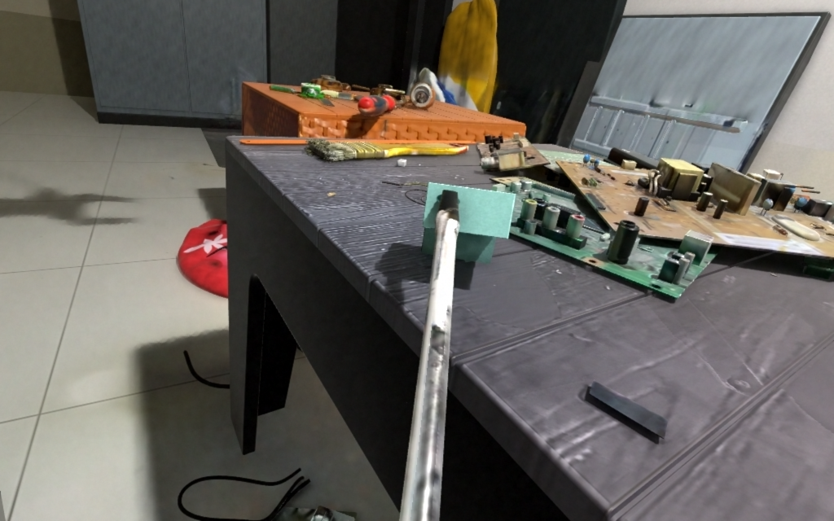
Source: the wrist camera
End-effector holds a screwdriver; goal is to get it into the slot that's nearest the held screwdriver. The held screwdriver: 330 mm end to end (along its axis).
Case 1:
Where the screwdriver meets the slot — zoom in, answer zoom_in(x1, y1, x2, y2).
zoom_in(410, 130, 510, 230)
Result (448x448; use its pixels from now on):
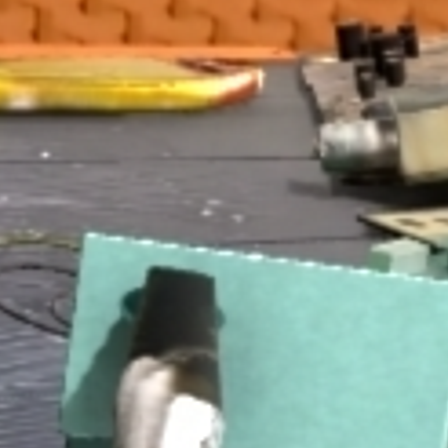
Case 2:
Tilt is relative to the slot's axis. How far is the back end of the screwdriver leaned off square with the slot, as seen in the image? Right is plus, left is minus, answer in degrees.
-2.7°
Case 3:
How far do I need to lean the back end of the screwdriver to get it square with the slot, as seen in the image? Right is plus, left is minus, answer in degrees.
2.7°
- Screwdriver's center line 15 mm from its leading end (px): (173, 357)
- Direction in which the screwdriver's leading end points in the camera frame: [0.11, -0.61, 0.79]
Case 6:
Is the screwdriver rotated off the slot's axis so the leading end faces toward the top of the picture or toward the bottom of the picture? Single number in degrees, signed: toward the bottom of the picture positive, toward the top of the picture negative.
-27.9
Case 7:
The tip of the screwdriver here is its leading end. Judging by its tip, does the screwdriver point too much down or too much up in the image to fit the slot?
up
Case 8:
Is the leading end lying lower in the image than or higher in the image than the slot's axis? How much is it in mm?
3.5 mm higher
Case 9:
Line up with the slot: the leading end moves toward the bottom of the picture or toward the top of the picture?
Down
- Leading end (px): (181, 272)
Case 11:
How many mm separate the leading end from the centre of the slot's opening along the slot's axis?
Unclear when looking along the axis: roughly 0 to 10 mm. A look from the side would help.
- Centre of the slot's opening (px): (171, 312)
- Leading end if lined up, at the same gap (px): (171, 312)
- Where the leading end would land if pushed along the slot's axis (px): (181, 272)
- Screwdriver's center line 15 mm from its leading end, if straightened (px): (183, 273)
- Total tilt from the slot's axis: 28.1°
